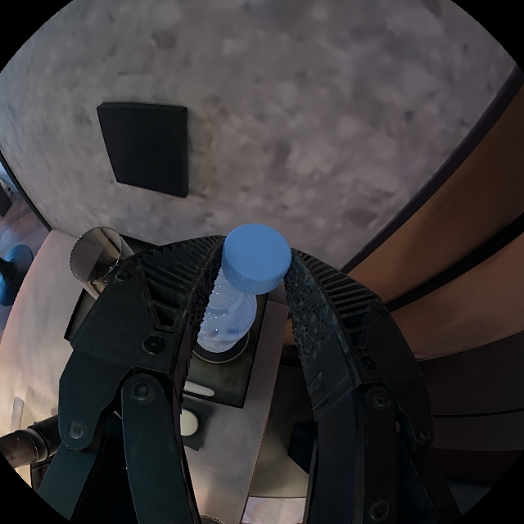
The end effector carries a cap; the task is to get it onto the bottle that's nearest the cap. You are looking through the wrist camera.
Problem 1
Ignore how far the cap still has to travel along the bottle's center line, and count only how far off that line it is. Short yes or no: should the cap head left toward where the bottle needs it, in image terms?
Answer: Yes
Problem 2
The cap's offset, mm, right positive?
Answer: 14.8 mm
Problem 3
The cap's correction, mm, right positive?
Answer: -14.8 mm
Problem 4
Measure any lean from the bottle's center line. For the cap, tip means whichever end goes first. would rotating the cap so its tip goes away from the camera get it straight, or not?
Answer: yes
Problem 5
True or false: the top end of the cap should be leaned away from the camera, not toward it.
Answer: False
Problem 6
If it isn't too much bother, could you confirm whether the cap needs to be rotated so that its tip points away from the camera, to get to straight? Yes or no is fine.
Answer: Yes
